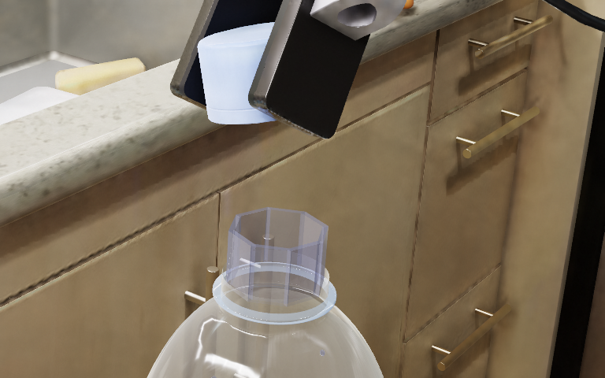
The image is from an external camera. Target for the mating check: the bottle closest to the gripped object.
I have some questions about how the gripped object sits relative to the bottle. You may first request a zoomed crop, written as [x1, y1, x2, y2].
[130, 0, 440, 310]
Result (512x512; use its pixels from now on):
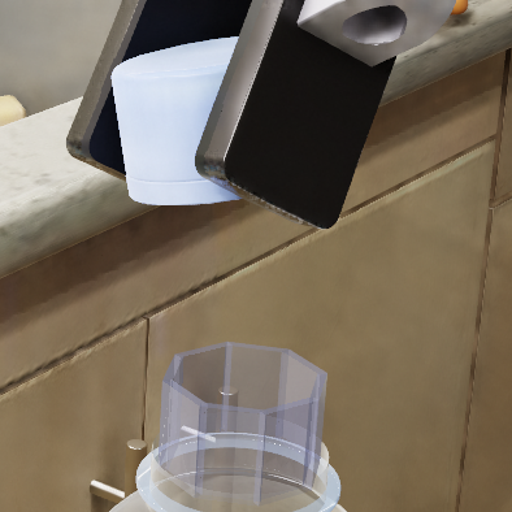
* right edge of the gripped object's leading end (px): [336, 164]
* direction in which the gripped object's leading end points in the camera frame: [0.15, 0.96, 0.25]
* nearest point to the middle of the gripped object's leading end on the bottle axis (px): [258, 193]
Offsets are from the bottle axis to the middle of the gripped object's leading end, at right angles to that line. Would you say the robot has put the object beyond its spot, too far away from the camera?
Yes
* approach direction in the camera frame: [-0.07, 0.91, 0.40]
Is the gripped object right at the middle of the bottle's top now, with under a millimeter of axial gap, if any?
no
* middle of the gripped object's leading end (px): [232, 179]
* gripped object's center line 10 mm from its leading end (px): [222, 111]
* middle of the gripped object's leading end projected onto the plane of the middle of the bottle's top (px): [221, 360]
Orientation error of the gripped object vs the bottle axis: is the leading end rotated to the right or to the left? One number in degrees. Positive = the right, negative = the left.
12.5
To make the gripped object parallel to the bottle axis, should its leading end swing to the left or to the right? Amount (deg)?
12.5° left
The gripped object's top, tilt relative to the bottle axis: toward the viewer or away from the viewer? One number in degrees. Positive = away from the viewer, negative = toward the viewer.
8.9
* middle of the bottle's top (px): [245, 376]
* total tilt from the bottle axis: 15.3°
